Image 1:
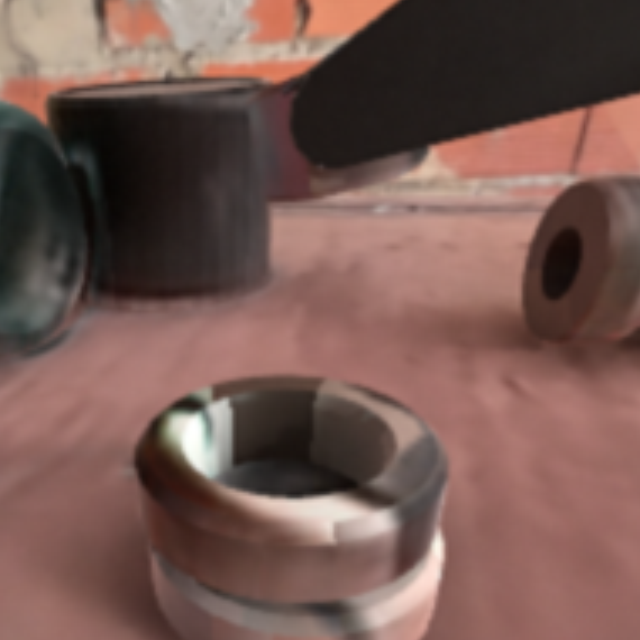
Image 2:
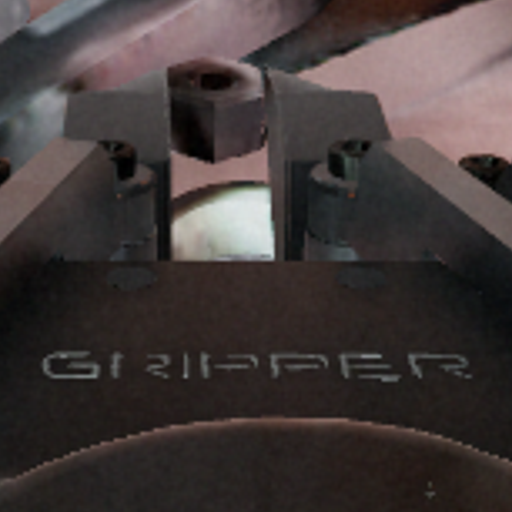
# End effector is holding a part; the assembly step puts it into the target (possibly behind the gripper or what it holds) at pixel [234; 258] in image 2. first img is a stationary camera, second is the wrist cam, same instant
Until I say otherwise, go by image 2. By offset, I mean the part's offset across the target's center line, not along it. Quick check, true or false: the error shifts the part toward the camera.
True

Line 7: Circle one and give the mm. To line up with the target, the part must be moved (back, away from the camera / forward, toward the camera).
Back, away from the camera, 5 mm

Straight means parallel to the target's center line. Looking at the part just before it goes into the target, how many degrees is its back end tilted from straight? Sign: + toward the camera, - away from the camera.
-11.1°

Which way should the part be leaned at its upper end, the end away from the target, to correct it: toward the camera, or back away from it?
Toward the camera

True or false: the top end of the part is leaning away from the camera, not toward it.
True

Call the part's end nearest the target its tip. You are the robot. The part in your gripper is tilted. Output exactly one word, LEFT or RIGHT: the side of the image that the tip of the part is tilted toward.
LEFT

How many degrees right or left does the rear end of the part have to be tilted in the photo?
7.7° left.
